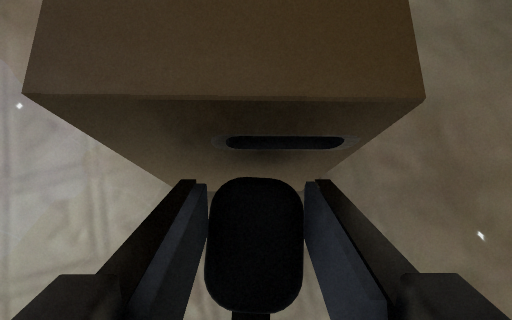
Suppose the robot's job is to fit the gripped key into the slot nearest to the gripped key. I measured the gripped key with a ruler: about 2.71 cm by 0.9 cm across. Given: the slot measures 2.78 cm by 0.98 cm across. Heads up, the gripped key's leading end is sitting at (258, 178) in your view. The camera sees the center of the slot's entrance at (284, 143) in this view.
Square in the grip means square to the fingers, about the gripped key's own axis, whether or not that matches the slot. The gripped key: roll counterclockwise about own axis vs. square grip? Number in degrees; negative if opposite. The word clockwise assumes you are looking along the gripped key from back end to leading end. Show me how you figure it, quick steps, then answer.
Across its leading end, its midline runs from (229, 176) to (288, 179)
Square in the fingers, that would run from (229, 176) to (288, 180)
So it's rolled about 1° counterclockwise
Answer: 1
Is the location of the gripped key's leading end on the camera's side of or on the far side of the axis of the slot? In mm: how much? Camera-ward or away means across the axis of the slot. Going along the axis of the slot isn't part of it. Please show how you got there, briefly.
Leading end at (258, 178), slot at (284, 143)
Gap along the axis ≈ 4.9 mm
Pushed straight in, it lands at (258, 162)
Its miss has a component of 18.0 px away from the camera
Scale that way ≈ 1.02 px/mm
Offset = 18.0 / 1.02 = 17.6 mm
Answer: far side, 17.6 mm
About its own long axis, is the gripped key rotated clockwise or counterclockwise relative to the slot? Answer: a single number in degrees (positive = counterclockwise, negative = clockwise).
3
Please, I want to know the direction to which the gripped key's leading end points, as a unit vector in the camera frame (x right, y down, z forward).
[0.06, -0.97, 0.24]
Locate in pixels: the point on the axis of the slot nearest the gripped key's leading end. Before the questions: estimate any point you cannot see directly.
(285, 163)
